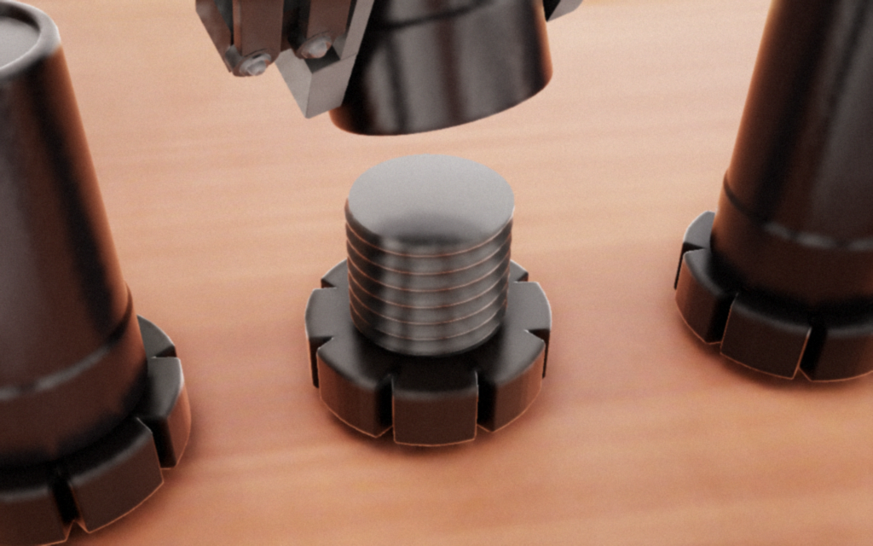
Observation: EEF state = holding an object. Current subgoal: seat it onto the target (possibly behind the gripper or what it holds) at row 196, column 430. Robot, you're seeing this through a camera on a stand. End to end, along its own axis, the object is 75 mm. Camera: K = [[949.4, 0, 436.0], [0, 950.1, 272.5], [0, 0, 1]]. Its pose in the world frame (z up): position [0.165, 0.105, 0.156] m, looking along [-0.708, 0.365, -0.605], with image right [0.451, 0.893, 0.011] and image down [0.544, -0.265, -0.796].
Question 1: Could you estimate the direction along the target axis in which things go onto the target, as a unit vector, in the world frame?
[0.00, 0.00, -1.00]
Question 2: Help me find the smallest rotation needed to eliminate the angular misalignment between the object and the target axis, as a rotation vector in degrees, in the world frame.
[-7, 14, 0]
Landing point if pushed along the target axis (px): (439, 202)
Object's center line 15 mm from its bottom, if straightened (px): (442, 18)
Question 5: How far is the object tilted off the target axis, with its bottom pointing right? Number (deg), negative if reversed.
+12
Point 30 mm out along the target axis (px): (432, 62)
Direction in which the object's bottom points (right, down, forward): [0.20, 0.87, 0.45]
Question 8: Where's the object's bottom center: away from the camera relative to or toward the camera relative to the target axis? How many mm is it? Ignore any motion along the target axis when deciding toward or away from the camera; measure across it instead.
Toward, 2.3 mm
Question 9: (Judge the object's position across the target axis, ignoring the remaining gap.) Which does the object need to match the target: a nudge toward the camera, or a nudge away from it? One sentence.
It needs a nudge away from the camera.
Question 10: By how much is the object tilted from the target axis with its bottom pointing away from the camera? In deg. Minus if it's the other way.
-10
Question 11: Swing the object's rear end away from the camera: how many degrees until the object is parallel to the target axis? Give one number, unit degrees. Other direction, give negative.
-10
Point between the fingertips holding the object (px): (430, 20)
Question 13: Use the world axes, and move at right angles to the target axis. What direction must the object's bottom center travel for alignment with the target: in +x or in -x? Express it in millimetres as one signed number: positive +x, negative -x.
-2.9
